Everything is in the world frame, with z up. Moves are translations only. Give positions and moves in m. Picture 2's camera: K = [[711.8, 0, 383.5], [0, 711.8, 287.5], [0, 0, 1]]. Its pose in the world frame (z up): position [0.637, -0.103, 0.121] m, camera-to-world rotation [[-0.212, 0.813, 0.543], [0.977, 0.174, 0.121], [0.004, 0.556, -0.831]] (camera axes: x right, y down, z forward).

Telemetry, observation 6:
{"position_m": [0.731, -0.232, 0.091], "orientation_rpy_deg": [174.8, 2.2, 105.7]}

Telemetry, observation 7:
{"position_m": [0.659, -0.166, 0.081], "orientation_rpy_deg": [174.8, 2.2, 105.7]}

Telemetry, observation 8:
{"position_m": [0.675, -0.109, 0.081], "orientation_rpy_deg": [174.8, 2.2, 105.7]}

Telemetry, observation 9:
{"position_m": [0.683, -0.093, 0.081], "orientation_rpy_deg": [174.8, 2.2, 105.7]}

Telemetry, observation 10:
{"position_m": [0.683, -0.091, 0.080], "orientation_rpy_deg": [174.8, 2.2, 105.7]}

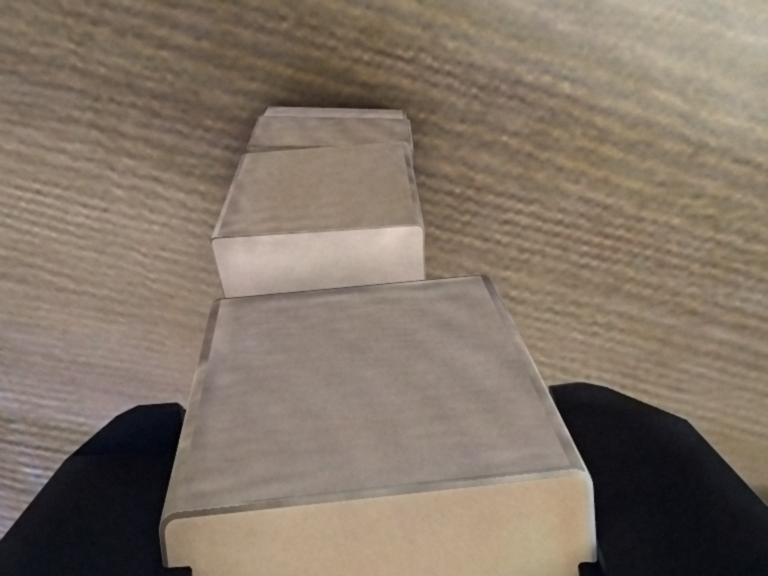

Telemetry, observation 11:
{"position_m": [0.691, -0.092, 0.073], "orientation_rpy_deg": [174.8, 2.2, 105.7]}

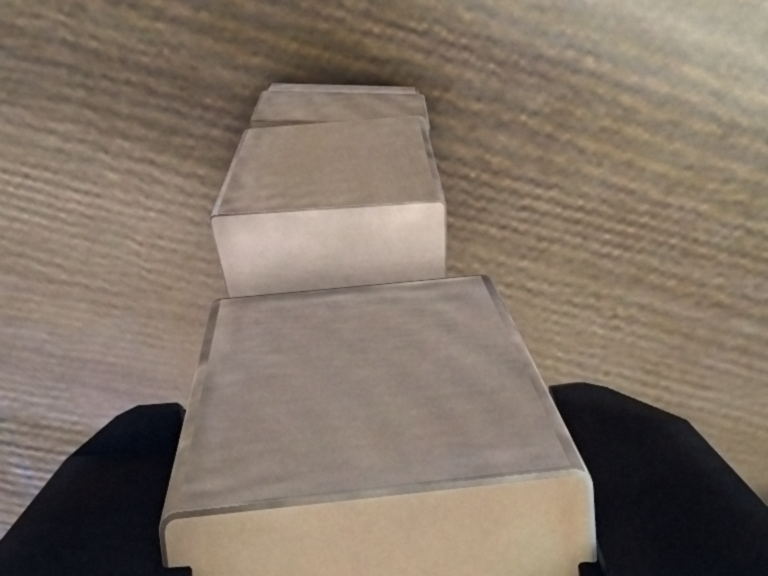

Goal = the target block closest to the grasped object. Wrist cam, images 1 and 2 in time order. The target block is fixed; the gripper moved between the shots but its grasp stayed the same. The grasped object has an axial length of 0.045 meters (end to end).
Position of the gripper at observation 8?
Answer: [0.675, -0.109, 0.081]
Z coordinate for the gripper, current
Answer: 0.073
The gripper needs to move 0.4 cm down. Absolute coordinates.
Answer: [0.691, -0.092, 0.069]
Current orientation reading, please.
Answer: [174.8, 2.2, 105.7]
